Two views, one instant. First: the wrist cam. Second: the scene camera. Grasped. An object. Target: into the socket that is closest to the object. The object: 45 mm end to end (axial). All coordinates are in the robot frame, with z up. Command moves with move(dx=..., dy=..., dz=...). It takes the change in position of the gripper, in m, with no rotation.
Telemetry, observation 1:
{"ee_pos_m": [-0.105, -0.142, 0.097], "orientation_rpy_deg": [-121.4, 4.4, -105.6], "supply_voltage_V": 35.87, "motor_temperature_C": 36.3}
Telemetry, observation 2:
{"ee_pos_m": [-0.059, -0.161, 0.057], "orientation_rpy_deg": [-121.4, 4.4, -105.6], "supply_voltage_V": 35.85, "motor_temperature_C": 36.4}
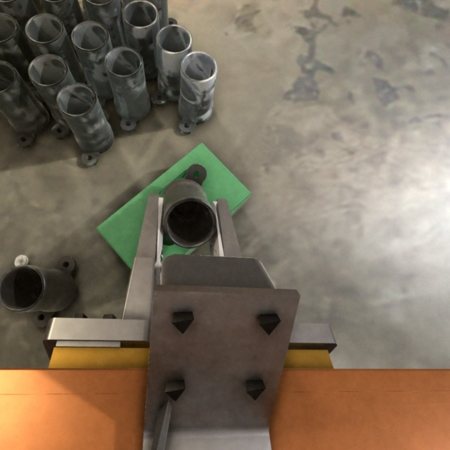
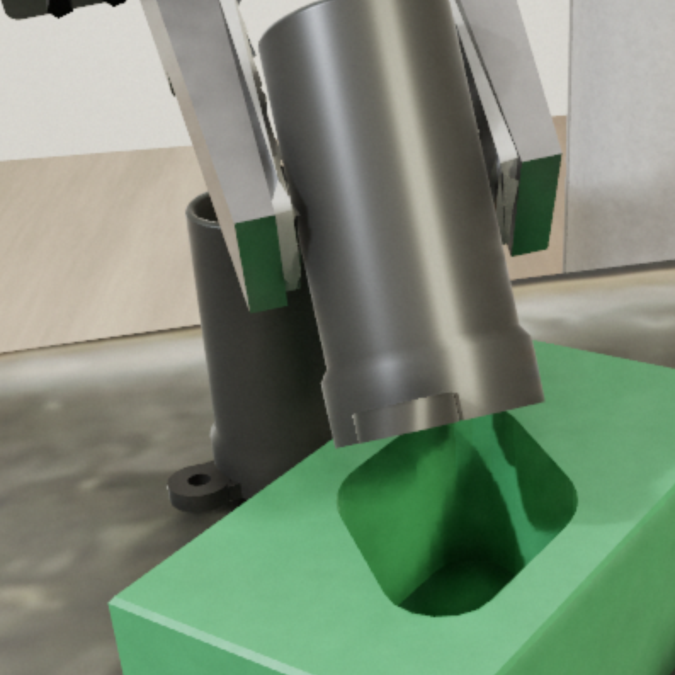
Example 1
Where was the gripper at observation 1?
[-0.105, -0.142, 0.097]
